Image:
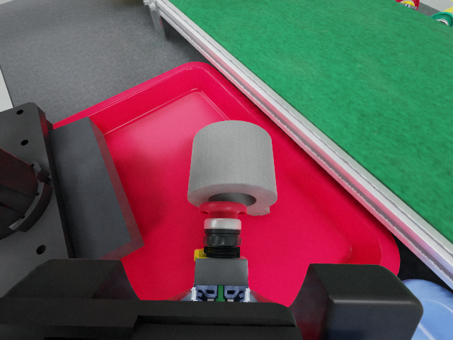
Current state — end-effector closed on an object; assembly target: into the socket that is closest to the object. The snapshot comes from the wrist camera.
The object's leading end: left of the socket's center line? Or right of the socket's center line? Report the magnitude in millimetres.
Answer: left, 7 mm
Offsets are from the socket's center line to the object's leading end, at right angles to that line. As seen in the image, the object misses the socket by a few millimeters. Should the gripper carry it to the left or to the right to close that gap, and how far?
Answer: To the right, 7 mm
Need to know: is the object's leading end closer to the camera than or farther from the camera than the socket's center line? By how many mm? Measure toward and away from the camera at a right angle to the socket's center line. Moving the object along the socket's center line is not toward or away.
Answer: Can't tell exactly from this view: somewhere between 11 mm closer and 0 mm. A closer look or another angle would help.
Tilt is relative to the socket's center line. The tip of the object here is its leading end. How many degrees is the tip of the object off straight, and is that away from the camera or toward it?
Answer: 9°, toward the camera
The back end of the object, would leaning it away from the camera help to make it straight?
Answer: No
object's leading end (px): [223, 203]
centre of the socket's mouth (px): [232, 201]
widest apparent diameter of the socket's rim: 49 px
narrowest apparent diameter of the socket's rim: 16 px
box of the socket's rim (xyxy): [207, 192, 256, 208]
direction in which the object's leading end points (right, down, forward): [0.02, -0.95, 0.31]
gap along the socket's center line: 3 mm
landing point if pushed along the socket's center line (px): [223, 199]
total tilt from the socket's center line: 9 degrees
